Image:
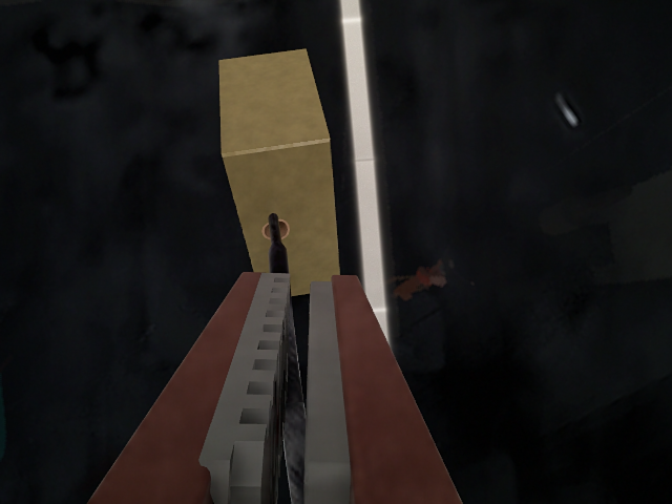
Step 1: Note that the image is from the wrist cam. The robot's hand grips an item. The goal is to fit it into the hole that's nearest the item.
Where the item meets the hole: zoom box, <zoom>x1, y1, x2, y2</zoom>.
<zoom>200, 140, 340, 280</zoom>
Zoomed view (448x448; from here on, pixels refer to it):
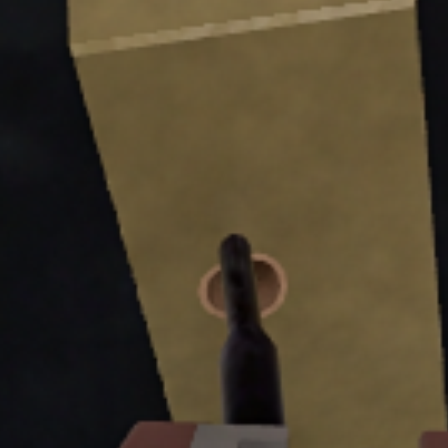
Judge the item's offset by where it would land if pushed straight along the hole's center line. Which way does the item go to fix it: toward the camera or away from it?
Away from the camera, 6.1 mm.
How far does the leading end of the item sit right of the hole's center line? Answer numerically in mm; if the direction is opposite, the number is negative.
-0.4
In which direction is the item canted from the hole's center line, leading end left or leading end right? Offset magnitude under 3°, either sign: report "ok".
ok
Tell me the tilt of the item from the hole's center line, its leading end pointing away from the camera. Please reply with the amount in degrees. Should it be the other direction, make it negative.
+2
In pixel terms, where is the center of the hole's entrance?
(245, 287)
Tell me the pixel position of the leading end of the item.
(234, 248)
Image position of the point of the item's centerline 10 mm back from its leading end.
(249, 359)
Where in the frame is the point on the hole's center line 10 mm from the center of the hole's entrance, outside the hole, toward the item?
(258, 397)
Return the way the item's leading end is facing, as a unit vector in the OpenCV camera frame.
[-0.18, -0.71, 0.69]
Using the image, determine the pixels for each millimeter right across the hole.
14.8
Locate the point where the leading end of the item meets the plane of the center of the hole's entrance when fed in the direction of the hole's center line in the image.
(231, 222)
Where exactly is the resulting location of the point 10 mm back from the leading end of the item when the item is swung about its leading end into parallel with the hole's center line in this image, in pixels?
(248, 363)
